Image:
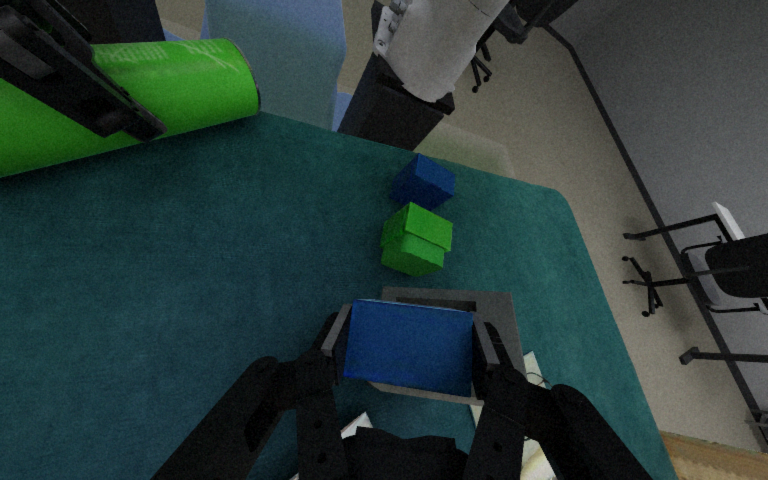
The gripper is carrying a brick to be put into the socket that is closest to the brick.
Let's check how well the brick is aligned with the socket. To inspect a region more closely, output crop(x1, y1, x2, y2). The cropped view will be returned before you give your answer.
crop(270, 230, 490, 450)
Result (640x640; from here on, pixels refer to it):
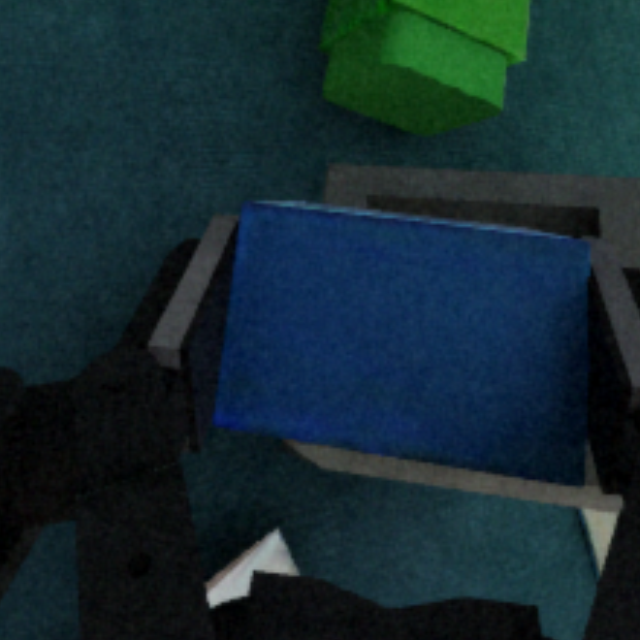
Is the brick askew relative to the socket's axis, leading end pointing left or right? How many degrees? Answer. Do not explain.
left, 1 degree
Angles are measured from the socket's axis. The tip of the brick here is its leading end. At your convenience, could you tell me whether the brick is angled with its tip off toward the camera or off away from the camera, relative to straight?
Away
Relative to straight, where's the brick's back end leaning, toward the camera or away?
It's leaning toward the camera.
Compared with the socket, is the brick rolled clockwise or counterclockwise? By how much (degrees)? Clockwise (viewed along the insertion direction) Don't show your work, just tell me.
clockwise, 2 degrees
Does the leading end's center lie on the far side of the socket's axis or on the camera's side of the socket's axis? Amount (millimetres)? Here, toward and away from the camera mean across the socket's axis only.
camera's side, 5.7 mm
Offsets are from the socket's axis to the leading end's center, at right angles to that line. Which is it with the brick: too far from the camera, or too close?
Too close to the camera, 5.7 mm.
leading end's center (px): [399, 289]
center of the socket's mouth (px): [475, 273]
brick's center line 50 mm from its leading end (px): [397, 320]
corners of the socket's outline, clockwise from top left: [364, 194], [598, 207], [613, 370], [346, 341]
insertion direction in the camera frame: [0.19, 0.62, 0.76]
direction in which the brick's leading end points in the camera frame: [0.10, 0.24, 0.97]
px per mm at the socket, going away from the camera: 3.6
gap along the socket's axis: 14.0 mm
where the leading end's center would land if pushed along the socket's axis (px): [404, 305]
